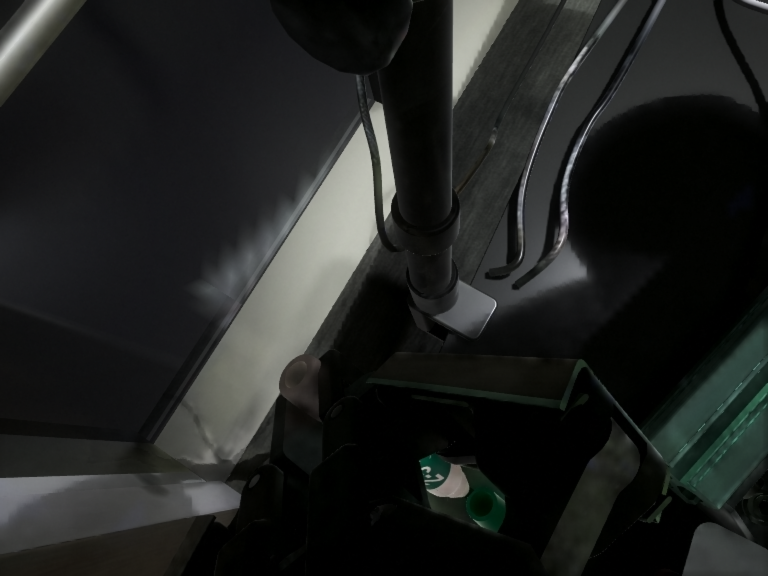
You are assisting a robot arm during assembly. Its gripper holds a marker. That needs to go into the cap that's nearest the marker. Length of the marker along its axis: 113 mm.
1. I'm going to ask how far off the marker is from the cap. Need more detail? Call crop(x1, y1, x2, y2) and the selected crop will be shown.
crop(430, 440, 560, 570)
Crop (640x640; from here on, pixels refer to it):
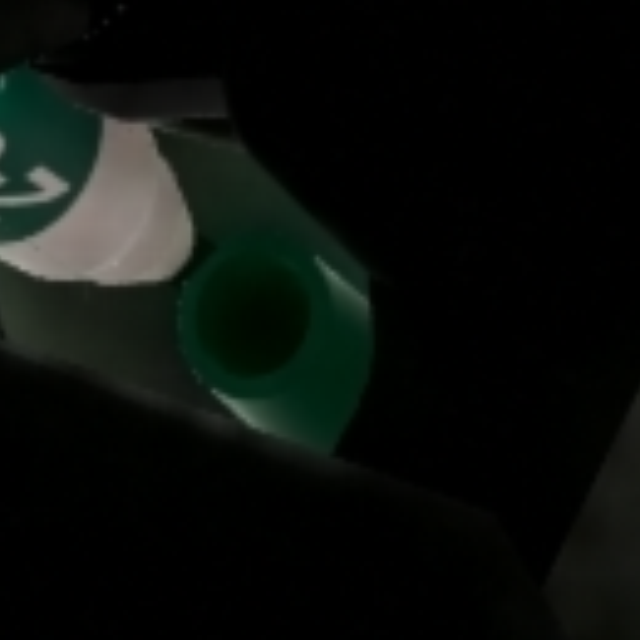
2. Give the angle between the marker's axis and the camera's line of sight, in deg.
34
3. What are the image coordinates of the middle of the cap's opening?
(252, 313)
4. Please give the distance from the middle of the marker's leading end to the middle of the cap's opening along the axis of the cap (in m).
0.0290
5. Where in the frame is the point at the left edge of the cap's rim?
(194, 326)
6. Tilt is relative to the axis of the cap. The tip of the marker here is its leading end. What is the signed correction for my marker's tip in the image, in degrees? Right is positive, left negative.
-4°
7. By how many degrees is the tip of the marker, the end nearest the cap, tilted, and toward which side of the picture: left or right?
4° to the right
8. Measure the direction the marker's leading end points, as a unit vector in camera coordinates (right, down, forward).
[0.58, 0.56, 0.60]
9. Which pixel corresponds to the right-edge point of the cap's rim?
(310, 299)
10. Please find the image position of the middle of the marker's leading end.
(197, 259)
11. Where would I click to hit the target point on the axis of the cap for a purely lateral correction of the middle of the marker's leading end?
(120, 203)
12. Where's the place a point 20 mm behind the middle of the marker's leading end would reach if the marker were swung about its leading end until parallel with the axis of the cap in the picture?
(96, 174)
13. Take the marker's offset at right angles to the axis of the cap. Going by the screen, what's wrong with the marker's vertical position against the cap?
It's low
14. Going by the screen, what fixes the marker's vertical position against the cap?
Bring it higher
